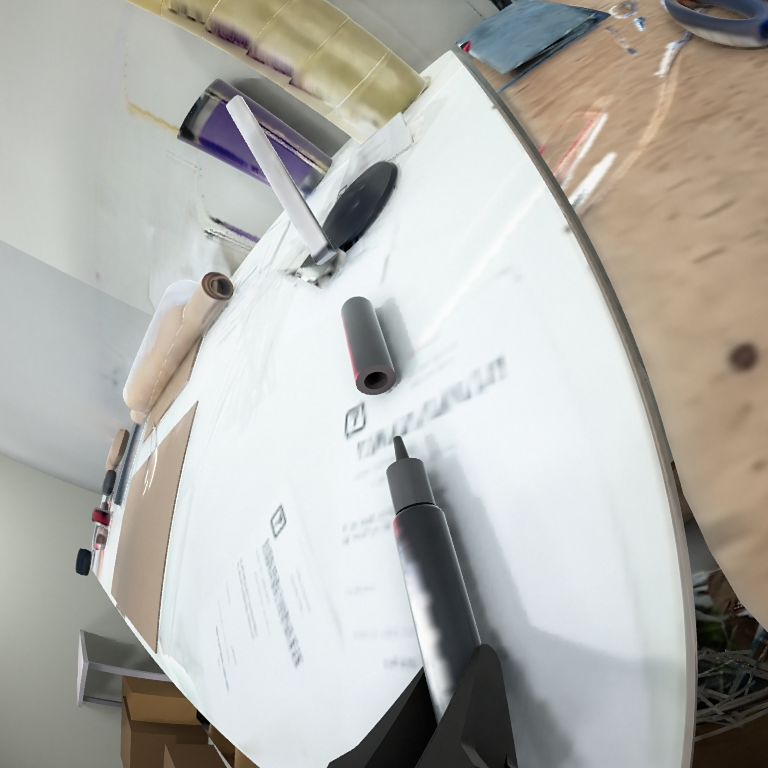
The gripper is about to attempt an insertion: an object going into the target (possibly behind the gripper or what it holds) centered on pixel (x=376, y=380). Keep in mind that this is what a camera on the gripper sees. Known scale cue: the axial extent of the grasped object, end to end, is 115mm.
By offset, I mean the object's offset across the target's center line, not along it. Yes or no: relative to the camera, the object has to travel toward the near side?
No
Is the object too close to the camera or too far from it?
Too close
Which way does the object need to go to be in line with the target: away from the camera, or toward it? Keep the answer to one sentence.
It needs to go away from the camera.
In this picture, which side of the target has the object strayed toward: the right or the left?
It has strayed toward the right.
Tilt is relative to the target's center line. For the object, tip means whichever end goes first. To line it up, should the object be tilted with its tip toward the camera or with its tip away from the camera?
Tilt it 2.9° with its tip toward the camera.
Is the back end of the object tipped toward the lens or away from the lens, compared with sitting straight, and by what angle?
Toward the lens, 2.9°
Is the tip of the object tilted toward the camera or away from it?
away
